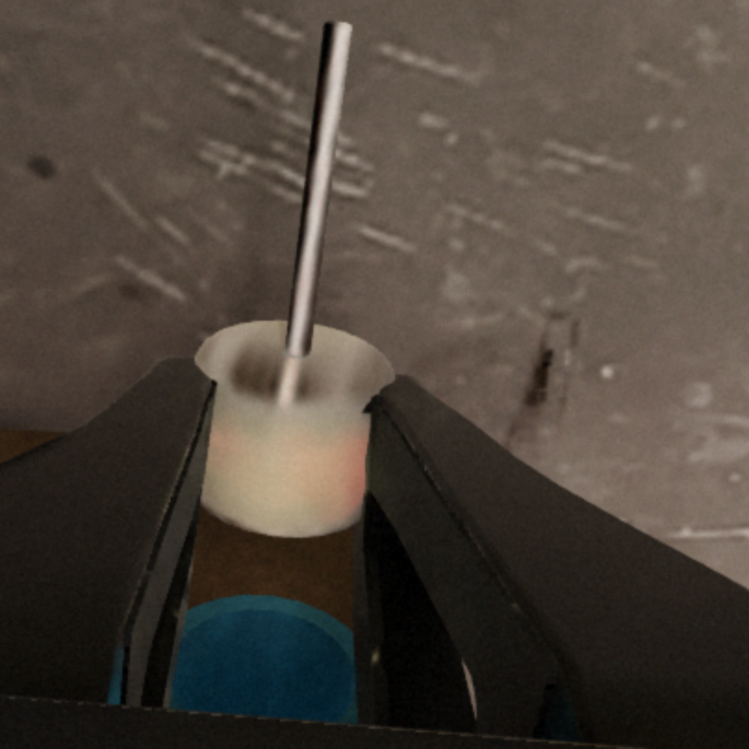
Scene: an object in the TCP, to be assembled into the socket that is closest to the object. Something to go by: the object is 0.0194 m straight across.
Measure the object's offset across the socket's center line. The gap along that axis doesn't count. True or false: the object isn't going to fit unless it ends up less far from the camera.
False
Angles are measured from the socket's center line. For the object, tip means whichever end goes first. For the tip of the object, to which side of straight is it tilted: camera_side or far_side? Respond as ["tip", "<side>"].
["tip", "camera_side"]
